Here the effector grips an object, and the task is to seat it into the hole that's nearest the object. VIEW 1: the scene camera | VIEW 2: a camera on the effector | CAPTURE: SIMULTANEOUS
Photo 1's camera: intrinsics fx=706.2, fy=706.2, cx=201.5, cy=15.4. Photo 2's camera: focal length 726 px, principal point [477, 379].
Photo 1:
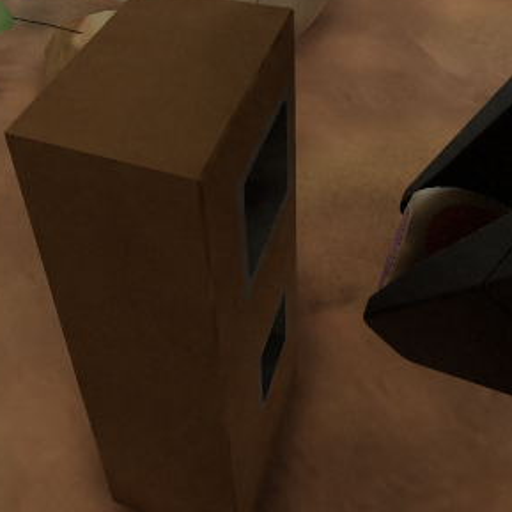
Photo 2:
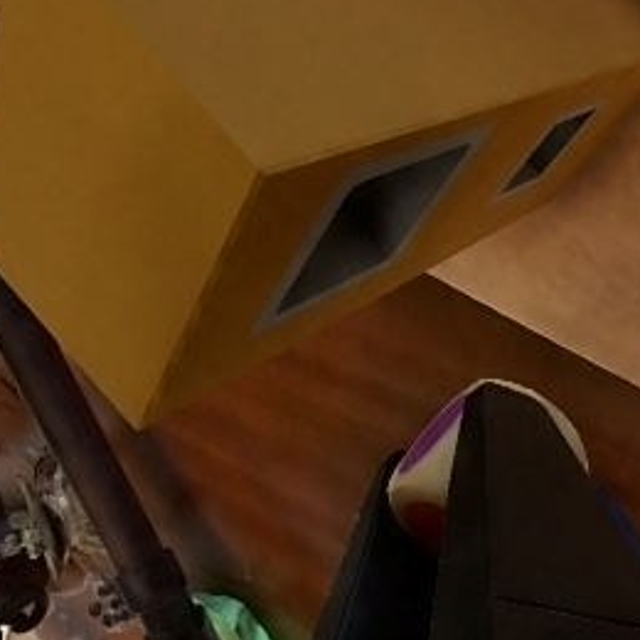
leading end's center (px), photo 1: [393, 247]
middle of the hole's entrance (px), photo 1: [268, 187]
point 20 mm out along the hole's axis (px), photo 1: [367, 211]
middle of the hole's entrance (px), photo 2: [374, 228]
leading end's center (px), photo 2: [433, 432]
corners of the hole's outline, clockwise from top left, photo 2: [352, 184], [474, 141], [389, 258], [271, 318]
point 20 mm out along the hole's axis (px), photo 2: [470, 335]
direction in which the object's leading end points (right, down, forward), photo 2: [-0.74, -0.66, -0.14]
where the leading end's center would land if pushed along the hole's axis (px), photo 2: [311, 295]
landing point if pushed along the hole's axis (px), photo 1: [246, 210]

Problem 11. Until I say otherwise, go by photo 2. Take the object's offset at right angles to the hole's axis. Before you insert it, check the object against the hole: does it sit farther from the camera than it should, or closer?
Farther

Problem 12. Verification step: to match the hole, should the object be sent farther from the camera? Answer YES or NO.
NO

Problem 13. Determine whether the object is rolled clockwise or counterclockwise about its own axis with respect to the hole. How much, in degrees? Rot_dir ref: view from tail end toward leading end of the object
14° counterclockwise

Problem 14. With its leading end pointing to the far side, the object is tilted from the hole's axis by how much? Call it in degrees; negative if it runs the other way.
-10

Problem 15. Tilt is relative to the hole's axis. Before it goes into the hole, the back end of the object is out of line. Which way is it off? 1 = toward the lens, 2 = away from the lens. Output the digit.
2

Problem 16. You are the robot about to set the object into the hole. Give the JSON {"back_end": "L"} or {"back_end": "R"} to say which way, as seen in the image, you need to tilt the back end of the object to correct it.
{"back_end": "L"}

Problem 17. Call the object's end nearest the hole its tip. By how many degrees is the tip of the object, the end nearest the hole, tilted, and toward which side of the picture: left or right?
6° to the left

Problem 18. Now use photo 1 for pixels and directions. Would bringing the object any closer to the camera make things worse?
Yes
